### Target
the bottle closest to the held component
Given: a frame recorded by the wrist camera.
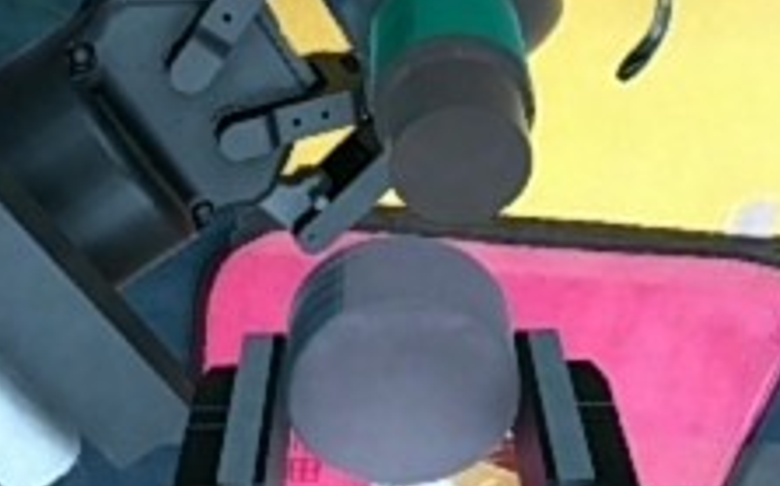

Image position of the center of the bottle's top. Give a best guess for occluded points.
(460, 167)
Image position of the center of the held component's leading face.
(398, 327)
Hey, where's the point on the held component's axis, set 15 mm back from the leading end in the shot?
(400, 382)
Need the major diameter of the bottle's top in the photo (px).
146
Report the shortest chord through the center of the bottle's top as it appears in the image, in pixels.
116
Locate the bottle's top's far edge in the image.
(464, 224)
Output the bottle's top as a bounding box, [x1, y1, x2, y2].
[387, 106, 532, 224]
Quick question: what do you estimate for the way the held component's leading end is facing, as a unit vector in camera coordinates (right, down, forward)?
[0.01, -0.51, 0.86]
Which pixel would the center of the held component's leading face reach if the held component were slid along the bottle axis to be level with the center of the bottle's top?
(388, 148)
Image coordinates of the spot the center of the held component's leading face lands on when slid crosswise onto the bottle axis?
(485, 347)
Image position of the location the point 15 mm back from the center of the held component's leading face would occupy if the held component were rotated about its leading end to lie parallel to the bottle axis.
(402, 391)
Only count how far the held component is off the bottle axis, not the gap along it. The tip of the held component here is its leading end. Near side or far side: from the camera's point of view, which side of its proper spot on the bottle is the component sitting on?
Near side
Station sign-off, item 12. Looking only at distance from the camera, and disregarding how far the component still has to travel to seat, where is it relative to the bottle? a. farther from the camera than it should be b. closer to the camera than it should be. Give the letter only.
b
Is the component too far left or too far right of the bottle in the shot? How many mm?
Left, 15.0 mm
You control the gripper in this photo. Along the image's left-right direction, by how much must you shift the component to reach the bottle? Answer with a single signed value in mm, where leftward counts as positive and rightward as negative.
-15.0 mm
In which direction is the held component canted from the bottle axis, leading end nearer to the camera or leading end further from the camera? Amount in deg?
7° further
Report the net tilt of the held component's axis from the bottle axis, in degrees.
7
